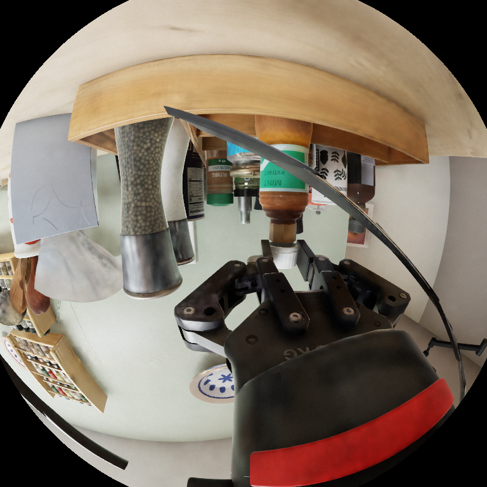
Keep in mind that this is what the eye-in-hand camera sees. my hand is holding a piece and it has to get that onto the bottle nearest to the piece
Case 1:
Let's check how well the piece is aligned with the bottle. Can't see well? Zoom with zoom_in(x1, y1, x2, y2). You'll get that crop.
zoom_in(240, 200, 340, 300)
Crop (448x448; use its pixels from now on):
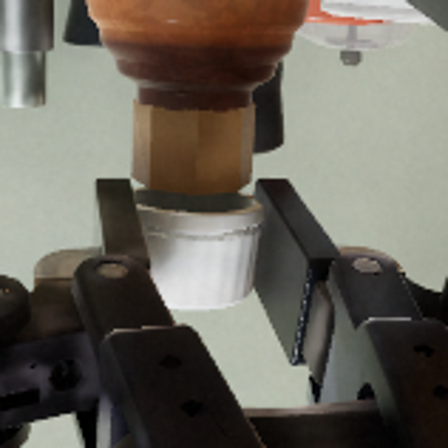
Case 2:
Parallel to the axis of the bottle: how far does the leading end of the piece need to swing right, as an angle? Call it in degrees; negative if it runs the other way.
0
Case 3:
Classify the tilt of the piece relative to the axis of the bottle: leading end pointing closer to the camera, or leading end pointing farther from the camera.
Farther
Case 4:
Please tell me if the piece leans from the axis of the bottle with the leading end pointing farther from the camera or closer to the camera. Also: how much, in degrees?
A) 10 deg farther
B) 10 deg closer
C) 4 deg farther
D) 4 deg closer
C
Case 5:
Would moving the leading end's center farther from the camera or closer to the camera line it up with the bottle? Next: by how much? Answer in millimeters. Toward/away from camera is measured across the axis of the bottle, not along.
Hard to tell from this view: somewhere between 4.0 mm closer and 6.0 mm farther. A closer look or another angle would help.
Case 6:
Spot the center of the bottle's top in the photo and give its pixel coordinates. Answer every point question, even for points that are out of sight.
(191, 179)
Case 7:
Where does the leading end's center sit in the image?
(191, 198)
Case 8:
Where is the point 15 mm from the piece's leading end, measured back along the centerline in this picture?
(186, 269)
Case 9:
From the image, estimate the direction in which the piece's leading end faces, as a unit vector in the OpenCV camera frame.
[0.01, -0.98, -0.20]
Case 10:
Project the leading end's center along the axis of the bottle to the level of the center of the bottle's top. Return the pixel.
(191, 183)
